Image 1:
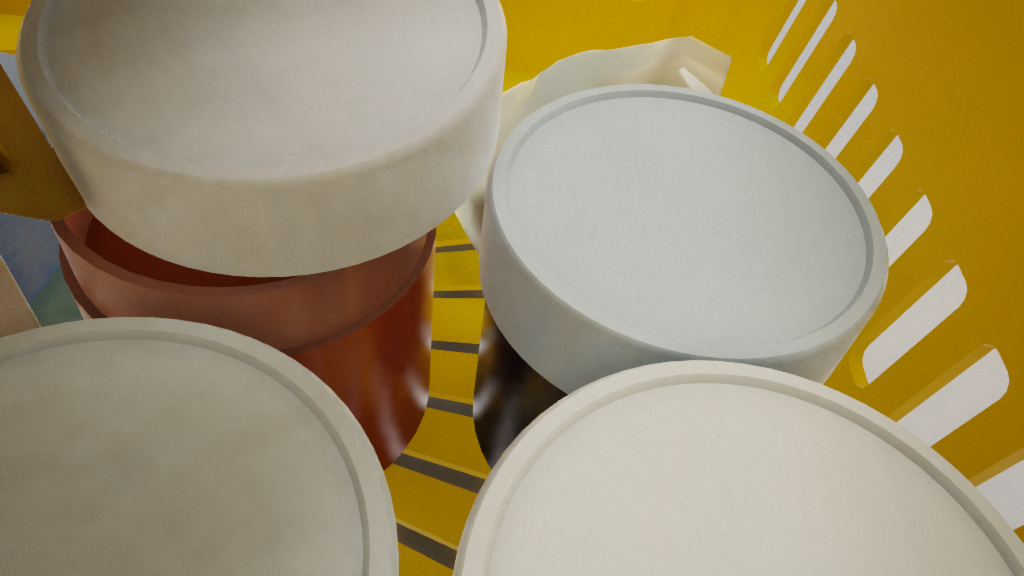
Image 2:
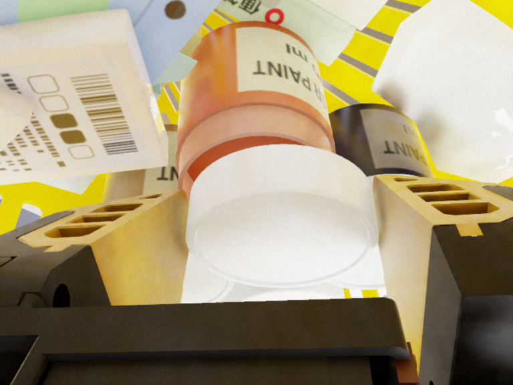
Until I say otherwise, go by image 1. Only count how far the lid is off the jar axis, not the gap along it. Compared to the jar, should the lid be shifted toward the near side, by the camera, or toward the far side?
Toward the near side, 1.6 mm.
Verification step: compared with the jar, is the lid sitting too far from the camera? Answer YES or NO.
YES
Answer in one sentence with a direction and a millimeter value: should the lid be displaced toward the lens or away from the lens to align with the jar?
It should be displaced 1.6 mm toward the lens.
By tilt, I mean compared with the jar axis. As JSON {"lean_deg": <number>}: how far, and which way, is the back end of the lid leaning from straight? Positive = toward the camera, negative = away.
{"lean_deg": 4}
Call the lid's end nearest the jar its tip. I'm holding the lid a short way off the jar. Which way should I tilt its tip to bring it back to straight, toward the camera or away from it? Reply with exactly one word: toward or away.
toward
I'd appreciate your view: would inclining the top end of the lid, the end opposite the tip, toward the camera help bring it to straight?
No
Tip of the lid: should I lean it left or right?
Left.
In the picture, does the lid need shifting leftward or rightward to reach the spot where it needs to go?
It needs shifting leftward.
